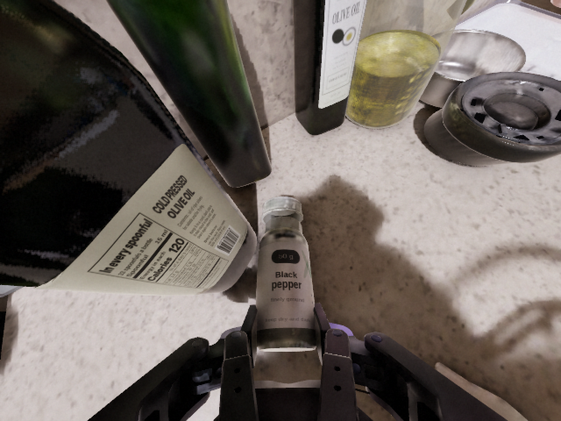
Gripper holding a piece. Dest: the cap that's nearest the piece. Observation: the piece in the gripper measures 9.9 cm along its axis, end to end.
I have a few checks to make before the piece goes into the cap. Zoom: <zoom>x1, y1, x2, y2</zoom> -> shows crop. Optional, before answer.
<zoom>190, 190, 390, 390</zoom>
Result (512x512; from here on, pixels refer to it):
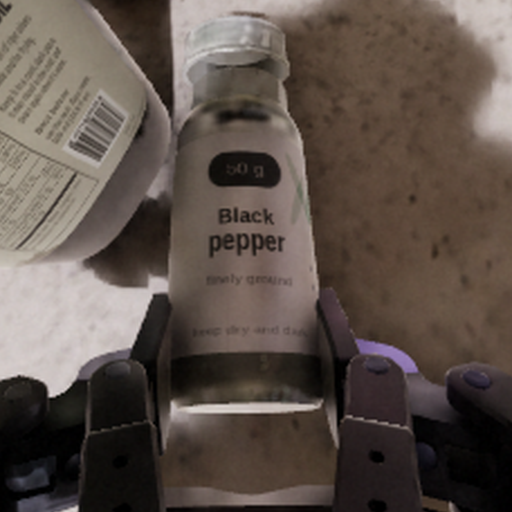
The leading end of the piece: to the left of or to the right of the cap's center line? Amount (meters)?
0.001 m right
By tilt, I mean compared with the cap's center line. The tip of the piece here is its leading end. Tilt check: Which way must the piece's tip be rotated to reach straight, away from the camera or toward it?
The tip must be rotated 11° toward the camera.
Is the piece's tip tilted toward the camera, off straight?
No.
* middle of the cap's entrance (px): (235, 74)
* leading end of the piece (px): (238, 94)
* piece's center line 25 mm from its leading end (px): (239, 152)
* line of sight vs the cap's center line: 64°
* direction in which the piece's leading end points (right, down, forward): [-0.01, -0.77, 0.63]
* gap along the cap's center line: 0.008 m
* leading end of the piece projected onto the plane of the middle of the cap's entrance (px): (237, 76)
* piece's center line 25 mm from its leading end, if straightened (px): (241, 157)
